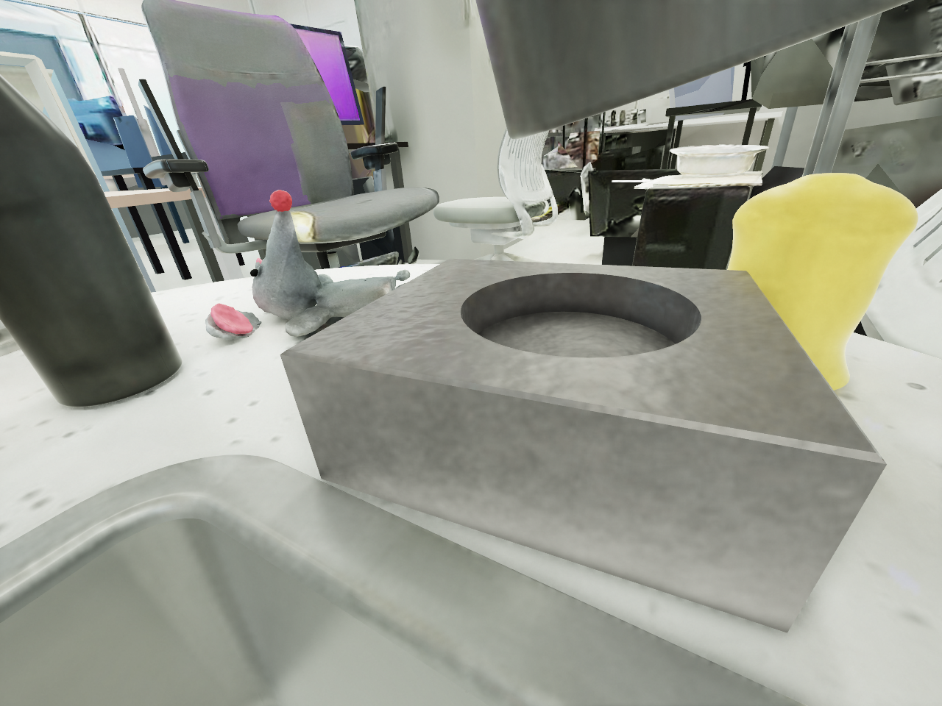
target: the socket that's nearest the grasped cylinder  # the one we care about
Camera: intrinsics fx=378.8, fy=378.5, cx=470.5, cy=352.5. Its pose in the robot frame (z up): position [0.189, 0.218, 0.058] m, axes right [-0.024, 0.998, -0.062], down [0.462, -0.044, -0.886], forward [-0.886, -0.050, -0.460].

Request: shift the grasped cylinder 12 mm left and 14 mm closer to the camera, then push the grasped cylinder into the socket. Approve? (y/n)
No. That move goes the wrong way. Swing the grasped cylinder's back end 13 deg right and 6 deg farther from the camera, pivoting on its leading end. Move the grasped cylinder 12 mm left and 14 mm farther from the camera. Then push it straight in.

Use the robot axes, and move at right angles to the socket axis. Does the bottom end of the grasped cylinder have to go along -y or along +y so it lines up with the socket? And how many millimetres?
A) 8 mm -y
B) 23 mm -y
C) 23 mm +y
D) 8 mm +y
A

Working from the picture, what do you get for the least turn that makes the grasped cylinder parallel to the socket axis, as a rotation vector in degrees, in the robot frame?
[-15, -2, 0]

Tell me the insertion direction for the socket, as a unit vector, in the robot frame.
[0.00, 0.00, -1.00]

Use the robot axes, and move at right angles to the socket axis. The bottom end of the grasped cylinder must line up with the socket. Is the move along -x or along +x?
-x

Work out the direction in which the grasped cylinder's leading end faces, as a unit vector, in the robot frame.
[-0.03, 0.25, -0.97]
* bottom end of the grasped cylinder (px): (684, 77)
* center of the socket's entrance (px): (572, 304)
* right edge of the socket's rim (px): (700, 311)
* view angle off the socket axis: 70 deg
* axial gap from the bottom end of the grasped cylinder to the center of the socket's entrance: 35 mm
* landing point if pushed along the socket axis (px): (642, 337)
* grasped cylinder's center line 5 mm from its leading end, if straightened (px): (692, 23)
